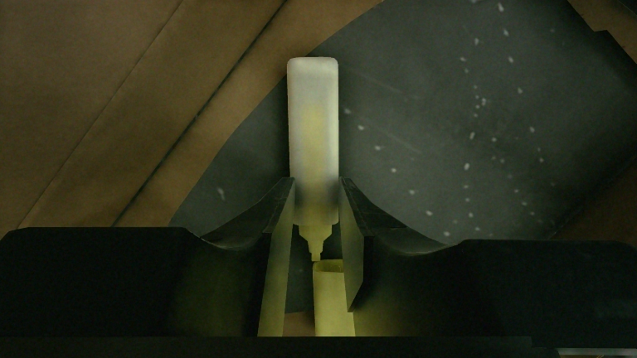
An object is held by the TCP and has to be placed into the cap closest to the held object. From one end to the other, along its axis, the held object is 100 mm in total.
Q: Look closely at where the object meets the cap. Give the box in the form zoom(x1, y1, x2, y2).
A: zoom(240, 140, 390, 290)
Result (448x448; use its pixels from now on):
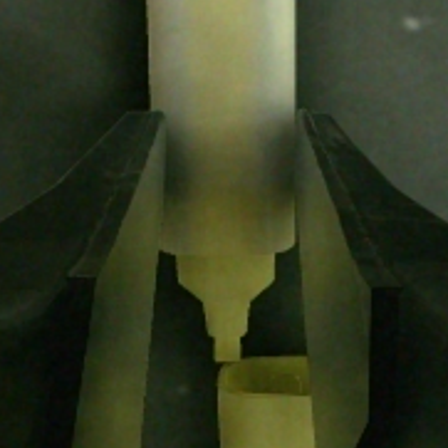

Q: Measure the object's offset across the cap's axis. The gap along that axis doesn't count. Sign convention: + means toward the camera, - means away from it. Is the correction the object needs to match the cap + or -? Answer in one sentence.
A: The correction is +.

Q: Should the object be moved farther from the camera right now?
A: No

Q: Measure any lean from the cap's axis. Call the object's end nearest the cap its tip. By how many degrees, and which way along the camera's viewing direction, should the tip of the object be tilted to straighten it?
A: 4° toward the camera

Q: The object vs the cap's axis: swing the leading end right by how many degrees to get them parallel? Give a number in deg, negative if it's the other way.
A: 1

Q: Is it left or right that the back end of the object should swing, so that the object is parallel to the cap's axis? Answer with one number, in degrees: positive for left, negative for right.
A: 1
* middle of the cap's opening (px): (285, 375)
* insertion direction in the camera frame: [0.03, 0.98, 0.18]
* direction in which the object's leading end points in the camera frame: [0.01, 0.97, 0.25]
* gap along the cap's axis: 2.2 mm
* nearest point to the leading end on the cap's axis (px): (285, 363)
